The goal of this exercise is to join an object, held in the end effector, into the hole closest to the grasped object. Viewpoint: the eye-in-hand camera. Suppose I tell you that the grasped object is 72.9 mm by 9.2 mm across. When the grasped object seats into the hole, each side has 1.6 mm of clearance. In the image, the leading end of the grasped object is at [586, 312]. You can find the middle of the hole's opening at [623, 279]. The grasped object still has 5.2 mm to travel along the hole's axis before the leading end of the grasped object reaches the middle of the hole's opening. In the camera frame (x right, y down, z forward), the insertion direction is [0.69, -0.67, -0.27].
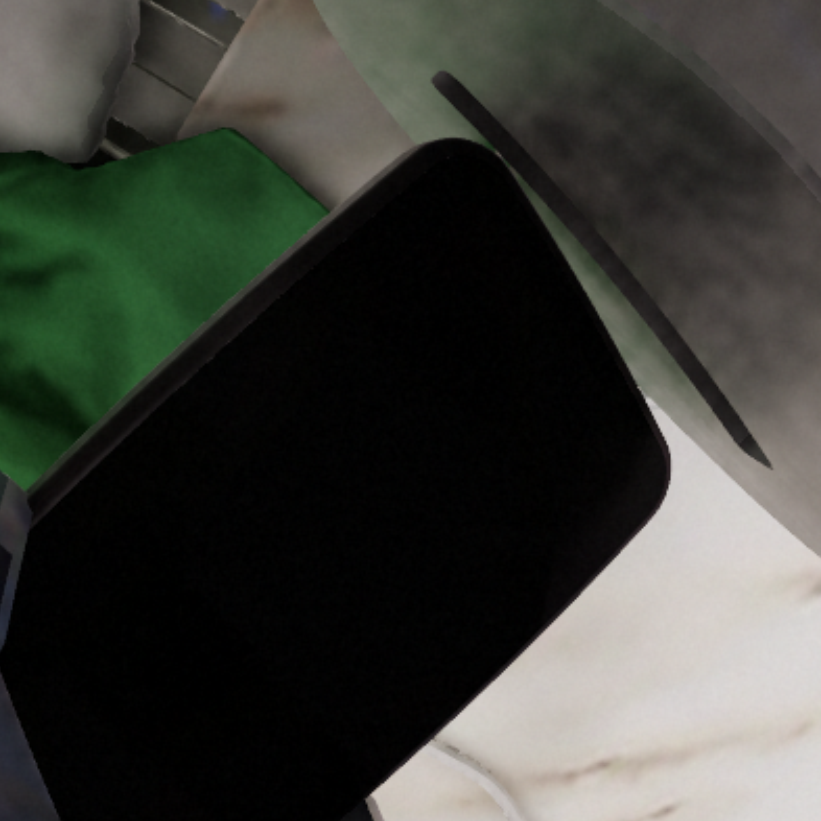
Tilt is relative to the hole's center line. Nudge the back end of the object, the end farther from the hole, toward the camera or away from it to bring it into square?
Away from it

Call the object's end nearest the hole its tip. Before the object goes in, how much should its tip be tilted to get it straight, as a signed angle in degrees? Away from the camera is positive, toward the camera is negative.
-17.1°

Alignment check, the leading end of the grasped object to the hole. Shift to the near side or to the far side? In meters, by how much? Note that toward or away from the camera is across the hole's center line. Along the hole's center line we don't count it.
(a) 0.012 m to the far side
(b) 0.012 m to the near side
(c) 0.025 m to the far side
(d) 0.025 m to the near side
b

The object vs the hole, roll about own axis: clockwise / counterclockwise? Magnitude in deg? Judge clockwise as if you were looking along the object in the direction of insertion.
Clockwise, 9.8 degrees

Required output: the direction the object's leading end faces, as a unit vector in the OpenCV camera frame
[0.73, -0.68, 0.03]

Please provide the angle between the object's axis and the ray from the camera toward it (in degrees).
63.5 degrees

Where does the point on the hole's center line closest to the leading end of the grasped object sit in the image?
[598, 304]

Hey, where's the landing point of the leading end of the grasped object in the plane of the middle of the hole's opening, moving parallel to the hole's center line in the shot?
[609, 289]
